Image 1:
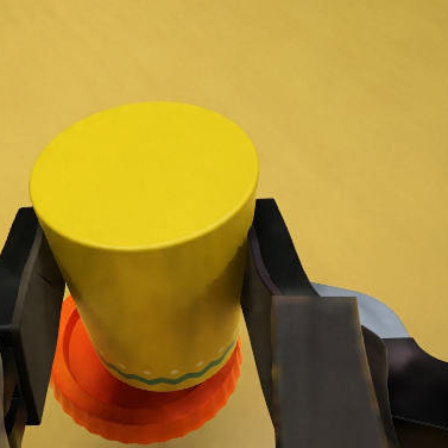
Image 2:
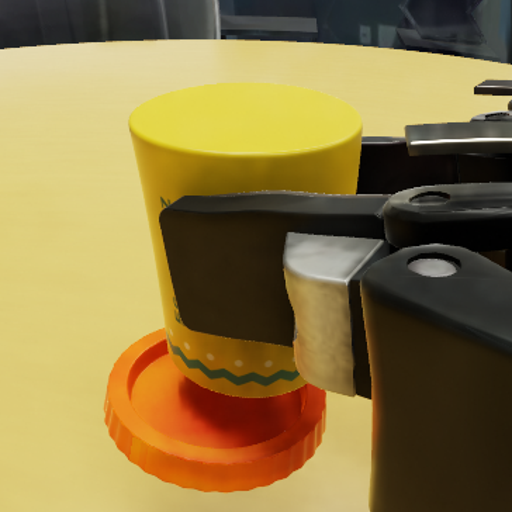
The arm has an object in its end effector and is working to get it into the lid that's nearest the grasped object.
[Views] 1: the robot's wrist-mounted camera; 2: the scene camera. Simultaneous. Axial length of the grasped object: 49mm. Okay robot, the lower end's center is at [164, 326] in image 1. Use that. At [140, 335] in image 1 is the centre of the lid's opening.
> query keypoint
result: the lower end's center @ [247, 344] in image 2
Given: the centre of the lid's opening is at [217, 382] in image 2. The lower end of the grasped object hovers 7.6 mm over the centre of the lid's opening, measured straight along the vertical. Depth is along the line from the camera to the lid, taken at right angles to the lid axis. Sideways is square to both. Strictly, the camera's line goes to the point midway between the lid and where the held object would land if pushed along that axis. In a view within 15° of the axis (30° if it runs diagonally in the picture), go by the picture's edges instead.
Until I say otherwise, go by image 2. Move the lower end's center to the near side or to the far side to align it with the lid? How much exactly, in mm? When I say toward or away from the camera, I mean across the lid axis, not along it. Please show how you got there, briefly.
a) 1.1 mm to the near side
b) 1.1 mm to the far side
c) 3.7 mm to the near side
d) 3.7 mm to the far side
Image 2: lower end at [247, 344], lid at [217, 382]
Image 1: lower end at [164, 326], lid at [140, 335]
Let g be the gap along the axis, d the offset away from image 2's camera, and s the offset to the right in image 2
s ≈ 5.9 mm
In image 2 it looks 8.2 mm out along the axis: 0.79 g + 0.62 d - 0.02 s = 8.2
In image 1 it looks 5.8 mm across the axis (right is positive): 0.92 d + 0.4 s = 5.8
Solving: g = 7.6 mm, d = 3.7 mm
Answer: c

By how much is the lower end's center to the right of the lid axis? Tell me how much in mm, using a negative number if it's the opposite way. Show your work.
Lower end at [247, 344], lid at [217, 382]
Gap along the axis ≈ 7.6 mm
Pushed straight in, it lands at [245, 373]
Its miss has a component of 26.8 px right
Scale that way ≈ 4.54 px/mm
Offset = 26.8 / 4.54 = 5.9 mm
Answer: +5.9

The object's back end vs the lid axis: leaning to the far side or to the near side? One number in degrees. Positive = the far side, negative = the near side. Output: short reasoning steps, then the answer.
Lower end at [247, 344]
30 mm back along its center line: [249, 211]
If it were straight, that would be at [252, 210]
The difference has a component of 1.3 px to the near side
At about 2.22 px/mm, that's 1.3 / 2.22 = 0.6 mm
Its back end leans asin(0.6 / 30) = 1° that way, so its lower end points to the far side
Answer: -1
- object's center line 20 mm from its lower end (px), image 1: [156, 270]
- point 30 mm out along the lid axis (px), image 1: [128, 254]
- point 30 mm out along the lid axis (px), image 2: [222, 254]
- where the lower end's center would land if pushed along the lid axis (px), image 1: [166, 345]
